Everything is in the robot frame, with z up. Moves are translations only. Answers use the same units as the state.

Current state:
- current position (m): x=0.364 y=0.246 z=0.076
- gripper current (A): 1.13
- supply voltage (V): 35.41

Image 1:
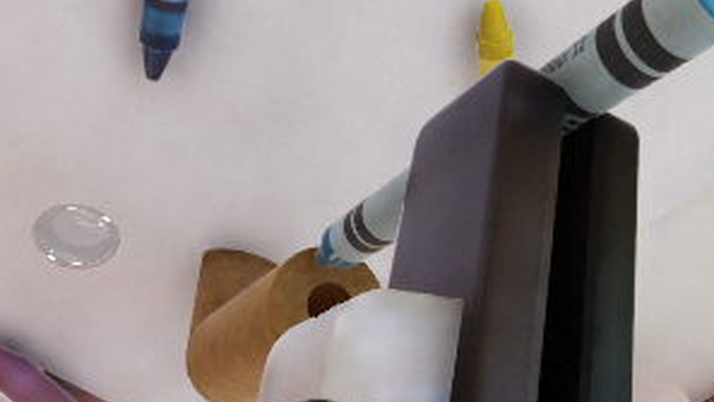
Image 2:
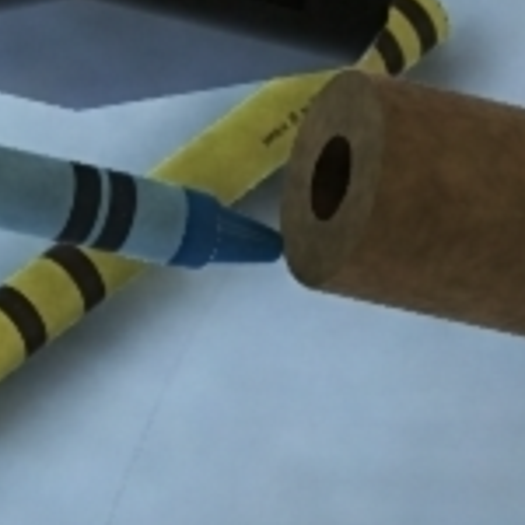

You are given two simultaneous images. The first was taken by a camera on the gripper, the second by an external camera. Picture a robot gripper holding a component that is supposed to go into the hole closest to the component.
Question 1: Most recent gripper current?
1.13 A
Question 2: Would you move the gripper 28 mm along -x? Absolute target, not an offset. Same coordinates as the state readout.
x=0.336 y=0.246 z=0.076
